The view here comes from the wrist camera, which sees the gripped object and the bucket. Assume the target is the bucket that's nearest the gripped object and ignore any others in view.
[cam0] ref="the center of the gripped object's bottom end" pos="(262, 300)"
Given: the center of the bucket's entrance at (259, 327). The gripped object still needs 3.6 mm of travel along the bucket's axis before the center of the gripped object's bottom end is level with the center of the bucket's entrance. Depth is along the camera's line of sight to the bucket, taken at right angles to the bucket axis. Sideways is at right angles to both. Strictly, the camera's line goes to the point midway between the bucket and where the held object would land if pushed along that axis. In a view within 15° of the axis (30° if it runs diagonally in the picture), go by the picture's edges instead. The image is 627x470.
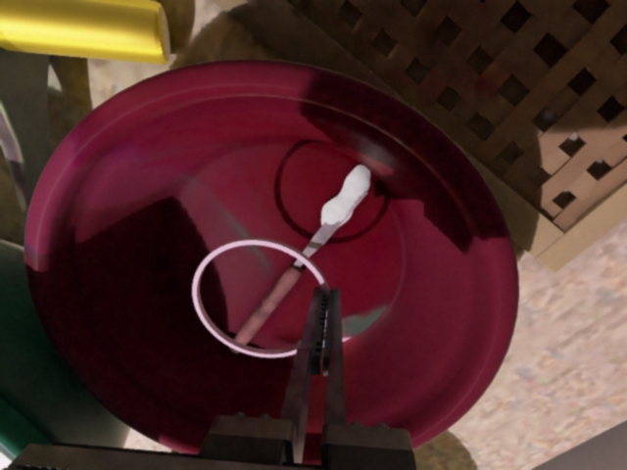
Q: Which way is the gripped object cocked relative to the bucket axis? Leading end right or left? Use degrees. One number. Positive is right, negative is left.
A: 1
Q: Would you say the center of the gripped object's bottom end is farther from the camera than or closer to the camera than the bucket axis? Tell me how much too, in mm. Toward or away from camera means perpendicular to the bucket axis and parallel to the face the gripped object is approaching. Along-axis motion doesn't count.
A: Closer, 24.6 mm
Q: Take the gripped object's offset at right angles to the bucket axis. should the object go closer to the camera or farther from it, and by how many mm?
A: farther from the camera, 24.6 mm
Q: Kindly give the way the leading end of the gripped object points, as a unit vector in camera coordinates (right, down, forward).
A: [0.10, -0.40, 0.91]
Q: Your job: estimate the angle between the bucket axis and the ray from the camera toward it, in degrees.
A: 43°
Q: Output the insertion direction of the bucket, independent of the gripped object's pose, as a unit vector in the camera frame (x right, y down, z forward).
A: [0.08, -0.41, 0.91]
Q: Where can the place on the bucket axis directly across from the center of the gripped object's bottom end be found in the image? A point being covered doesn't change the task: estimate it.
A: (258, 331)
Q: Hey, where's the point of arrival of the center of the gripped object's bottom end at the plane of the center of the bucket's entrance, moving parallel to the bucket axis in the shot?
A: (263, 296)
